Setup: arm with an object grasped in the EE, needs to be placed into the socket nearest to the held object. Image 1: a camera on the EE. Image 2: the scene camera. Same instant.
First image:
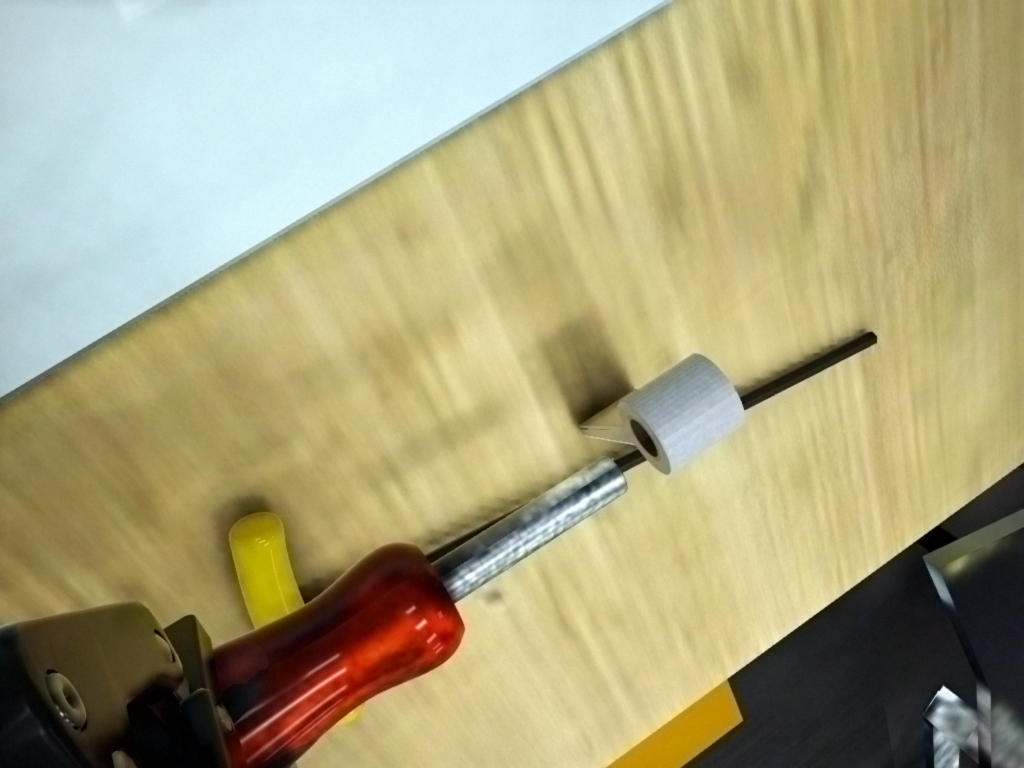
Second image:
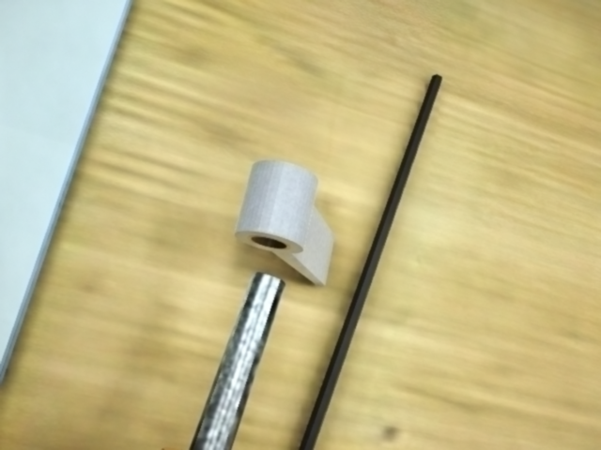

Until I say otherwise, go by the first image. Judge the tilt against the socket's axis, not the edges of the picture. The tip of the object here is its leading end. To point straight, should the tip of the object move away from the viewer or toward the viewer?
toward
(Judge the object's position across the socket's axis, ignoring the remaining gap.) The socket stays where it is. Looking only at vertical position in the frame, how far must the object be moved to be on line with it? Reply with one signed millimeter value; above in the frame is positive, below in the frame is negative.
+3 mm
